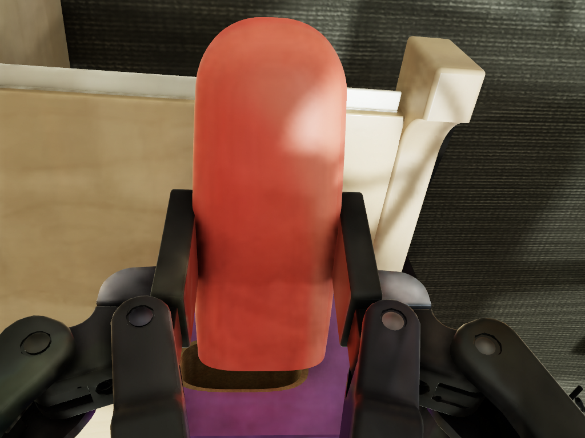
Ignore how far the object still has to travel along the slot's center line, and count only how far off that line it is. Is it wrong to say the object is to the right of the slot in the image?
No

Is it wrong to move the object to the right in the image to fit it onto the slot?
Yes

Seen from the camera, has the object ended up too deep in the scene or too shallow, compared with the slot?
Too shallow

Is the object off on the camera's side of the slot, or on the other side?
the camera's side

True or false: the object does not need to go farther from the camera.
False
